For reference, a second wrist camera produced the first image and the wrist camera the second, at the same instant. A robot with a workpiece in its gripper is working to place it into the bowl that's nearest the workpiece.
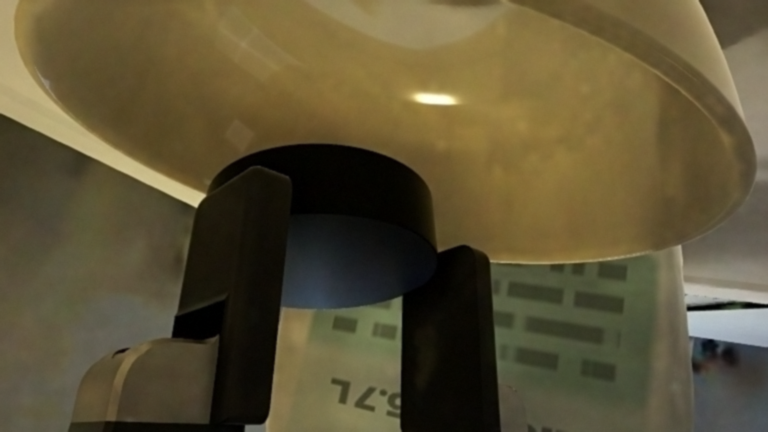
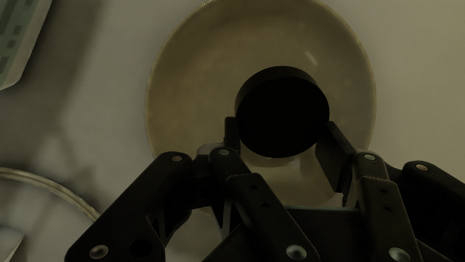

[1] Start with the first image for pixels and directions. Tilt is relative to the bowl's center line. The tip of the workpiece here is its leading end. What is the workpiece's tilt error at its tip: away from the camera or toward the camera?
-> The tip is off by 16° away from the camera.

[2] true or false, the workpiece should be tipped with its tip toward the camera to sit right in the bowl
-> true

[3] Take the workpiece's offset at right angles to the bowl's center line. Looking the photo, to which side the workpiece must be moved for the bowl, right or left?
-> Right

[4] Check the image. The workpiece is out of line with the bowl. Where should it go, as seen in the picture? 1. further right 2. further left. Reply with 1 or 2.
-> 1

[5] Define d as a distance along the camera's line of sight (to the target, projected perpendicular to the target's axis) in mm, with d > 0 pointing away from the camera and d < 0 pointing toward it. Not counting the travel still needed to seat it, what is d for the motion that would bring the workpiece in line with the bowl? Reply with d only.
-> -1.7

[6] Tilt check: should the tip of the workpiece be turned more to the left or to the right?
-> right

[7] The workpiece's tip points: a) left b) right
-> a

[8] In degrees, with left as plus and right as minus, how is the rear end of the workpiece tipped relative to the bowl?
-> -11°
